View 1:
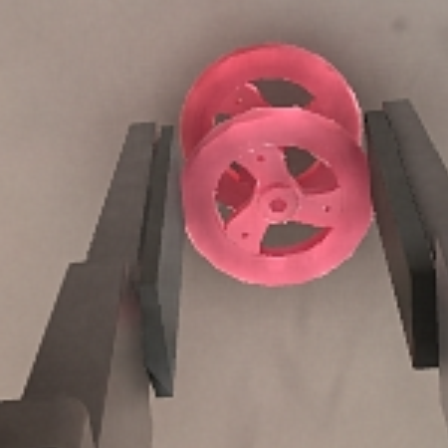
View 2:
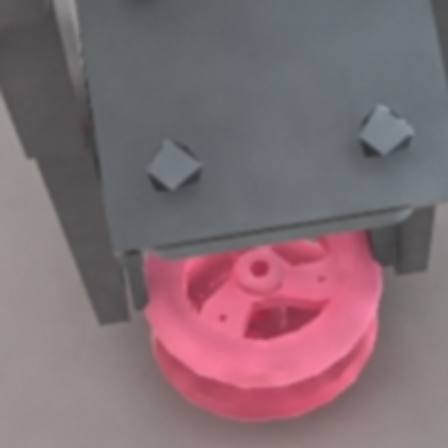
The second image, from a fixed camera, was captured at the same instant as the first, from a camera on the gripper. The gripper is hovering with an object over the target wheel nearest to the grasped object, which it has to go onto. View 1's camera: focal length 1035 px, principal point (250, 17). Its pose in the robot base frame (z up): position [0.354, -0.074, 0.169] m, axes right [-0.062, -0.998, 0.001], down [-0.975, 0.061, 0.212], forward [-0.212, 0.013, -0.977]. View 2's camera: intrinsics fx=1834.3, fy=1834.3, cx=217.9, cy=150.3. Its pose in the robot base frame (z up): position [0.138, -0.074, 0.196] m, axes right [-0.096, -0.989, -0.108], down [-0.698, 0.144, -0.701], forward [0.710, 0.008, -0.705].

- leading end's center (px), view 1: (276, 189)
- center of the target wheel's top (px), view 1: (270, 136)
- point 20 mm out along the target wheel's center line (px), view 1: (273, 180)
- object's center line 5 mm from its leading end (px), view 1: (278, 206)
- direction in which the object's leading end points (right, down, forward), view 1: [-0.02, -0.34, 0.94]
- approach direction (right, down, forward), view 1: [0.00, -0.21, 0.98]
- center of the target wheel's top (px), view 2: (261, 313)
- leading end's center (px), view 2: (262, 290)
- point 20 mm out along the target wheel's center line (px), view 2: (247, 213)
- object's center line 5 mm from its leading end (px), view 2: (259, 268)
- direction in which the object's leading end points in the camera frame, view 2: [0.08, 0.60, 0.79]
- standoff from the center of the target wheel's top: 10.7 mm
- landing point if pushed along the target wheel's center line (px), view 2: (269, 342)
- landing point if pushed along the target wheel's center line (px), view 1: (275, 165)
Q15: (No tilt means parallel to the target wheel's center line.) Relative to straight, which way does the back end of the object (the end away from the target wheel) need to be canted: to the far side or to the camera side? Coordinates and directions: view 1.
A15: Camera side
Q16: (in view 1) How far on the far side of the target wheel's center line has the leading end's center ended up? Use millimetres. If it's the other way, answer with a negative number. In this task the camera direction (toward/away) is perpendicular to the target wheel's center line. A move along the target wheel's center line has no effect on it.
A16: 5.1
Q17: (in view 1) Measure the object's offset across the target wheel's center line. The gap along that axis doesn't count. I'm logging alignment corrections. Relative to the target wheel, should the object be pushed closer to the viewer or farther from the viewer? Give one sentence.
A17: It should be pushed closer to the viewer.
